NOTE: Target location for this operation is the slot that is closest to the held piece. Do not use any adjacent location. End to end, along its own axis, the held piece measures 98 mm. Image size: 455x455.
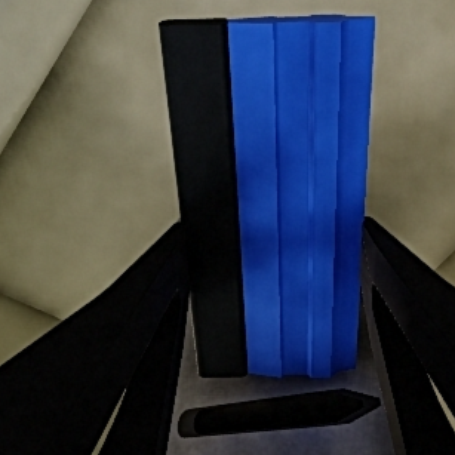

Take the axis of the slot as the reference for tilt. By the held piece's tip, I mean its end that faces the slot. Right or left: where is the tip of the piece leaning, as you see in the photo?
left
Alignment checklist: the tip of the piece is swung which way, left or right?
left
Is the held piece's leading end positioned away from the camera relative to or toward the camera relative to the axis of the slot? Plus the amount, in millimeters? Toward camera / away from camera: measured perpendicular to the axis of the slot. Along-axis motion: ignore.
away, 8.1 mm
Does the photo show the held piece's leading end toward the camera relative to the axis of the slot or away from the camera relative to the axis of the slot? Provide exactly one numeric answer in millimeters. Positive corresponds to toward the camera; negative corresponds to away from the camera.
-8.1
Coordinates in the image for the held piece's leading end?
(276, 367)
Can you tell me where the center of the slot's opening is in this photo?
(277, 413)
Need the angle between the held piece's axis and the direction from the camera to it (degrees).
34°
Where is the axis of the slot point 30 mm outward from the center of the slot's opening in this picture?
(257, 328)
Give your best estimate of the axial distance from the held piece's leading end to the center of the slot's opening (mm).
4.0 mm
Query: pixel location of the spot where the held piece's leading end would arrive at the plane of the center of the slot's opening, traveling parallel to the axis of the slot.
(278, 377)
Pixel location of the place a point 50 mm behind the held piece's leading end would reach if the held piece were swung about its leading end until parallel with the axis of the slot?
(242, 220)
